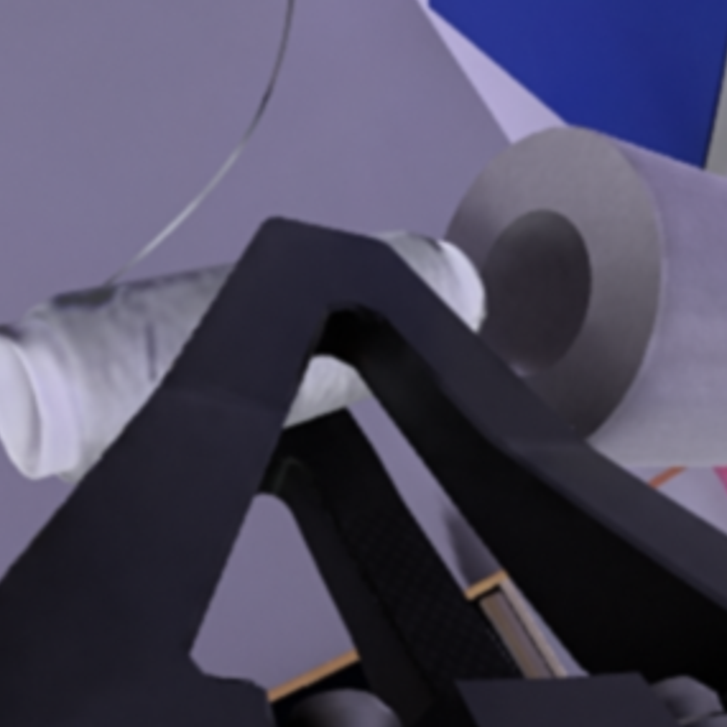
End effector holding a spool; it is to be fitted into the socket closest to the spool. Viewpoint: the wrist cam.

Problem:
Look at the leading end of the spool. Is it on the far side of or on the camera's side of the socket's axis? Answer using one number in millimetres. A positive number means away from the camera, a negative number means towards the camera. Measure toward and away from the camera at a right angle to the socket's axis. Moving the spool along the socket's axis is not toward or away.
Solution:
+13
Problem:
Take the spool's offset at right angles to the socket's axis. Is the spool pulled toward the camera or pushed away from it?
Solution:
pushed
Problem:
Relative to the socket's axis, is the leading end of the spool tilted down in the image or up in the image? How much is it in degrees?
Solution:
Up, 18 degrees
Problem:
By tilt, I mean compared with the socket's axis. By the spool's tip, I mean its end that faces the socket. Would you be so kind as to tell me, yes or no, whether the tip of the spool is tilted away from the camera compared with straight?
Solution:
Yes
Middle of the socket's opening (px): (530, 291)
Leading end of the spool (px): (442, 296)
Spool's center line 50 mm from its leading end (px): (86, 388)
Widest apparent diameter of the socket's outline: 167 px
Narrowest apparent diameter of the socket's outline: 112 px
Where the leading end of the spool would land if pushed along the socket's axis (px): (461, 299)
